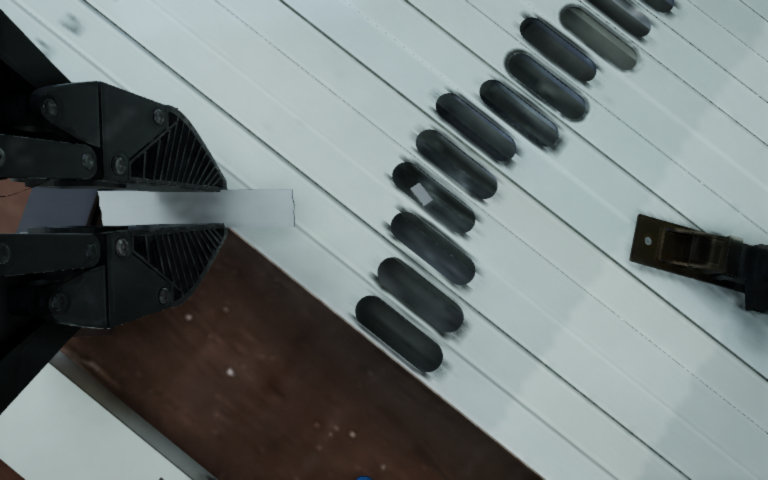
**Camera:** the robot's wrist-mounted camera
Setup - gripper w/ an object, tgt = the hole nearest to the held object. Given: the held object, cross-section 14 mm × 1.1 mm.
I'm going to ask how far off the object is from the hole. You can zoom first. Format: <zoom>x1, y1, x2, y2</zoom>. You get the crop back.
<zoom>20, 60, 240, 280</zoom>
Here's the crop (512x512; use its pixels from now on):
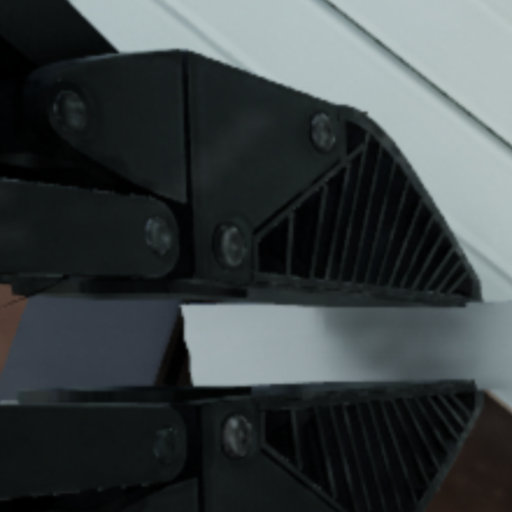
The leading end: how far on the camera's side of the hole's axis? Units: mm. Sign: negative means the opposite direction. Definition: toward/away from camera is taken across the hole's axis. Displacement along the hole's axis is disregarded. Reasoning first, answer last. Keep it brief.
Leading end at (187, 346), hole at (185, 337)
Gap along the axis ≈ 5.2 mm
Pushed straight in, it lands at (155, 339)
Its miss has a component of 28.0 px closer to the camera
Scale that way ≈ 3.07 px/mm
Offset = 28.0 / 3.07 = 9.1 mm
Answer: 9.1
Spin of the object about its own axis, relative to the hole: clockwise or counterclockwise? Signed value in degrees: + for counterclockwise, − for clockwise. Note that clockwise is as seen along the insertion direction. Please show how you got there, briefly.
Across its leading end, its midline runs from (180, 304) to (194, 388)
Matched to the hole, that would run from (193, 305) to (182, 388)
So it's rolled about 25° counterclockwise
Answer: 25
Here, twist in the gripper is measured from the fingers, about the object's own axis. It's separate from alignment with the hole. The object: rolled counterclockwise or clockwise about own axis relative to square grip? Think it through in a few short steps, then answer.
Across its leading end, its midline runs from (180, 304) to (194, 388)
Square in the fingers, that would run from (186, 303) to (189, 389)
So it's rolled about 11° counterclockwise
Answer: Counterclockwise
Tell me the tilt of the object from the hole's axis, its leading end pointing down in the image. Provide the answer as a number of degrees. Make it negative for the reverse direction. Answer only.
12
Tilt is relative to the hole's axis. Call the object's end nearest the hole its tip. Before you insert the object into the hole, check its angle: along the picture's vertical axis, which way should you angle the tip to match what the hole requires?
Up
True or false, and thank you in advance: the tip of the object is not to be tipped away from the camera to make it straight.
True
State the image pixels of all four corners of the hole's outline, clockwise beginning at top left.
(195, 286), (206, 293), (175, 388), (162, 383)
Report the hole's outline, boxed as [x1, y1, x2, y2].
[162, 286, 206, 388]
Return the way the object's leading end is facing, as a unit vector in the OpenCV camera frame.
[-0.99, 0.00, 0.10]
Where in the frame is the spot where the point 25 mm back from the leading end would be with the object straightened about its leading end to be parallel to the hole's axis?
(339, 381)
